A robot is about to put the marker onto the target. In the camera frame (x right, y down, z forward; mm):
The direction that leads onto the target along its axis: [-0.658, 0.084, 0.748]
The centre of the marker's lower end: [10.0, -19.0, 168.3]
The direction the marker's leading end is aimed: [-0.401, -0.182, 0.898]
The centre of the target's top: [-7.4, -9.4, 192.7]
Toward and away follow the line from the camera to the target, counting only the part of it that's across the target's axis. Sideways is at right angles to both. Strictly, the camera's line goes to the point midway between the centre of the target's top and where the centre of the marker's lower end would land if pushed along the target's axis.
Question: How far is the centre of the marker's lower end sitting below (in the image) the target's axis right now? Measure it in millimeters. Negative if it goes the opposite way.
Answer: -7.6
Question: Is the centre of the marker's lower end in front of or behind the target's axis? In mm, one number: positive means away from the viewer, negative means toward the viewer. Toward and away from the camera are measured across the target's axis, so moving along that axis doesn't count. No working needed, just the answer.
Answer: -1.6
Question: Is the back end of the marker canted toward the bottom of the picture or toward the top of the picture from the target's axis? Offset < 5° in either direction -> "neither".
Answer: Down
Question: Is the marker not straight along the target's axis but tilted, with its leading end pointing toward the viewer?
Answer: No
